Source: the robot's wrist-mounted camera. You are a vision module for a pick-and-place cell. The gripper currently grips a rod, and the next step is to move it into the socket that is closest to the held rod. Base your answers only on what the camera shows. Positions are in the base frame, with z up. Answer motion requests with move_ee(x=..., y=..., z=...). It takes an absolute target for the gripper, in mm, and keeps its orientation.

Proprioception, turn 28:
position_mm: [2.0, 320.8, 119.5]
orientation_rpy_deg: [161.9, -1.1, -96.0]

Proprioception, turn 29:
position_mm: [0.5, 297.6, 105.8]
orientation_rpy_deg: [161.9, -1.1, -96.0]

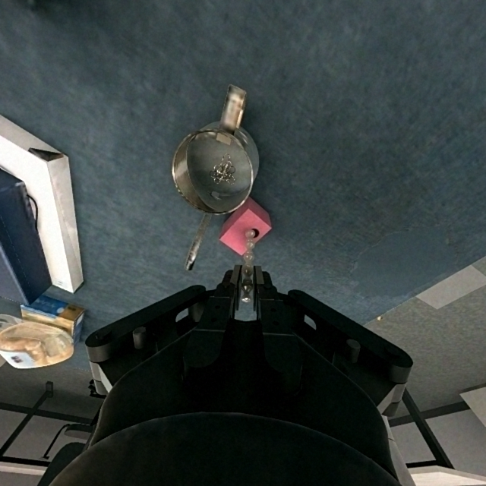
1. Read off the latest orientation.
[161.9, -1.1, -96.0]
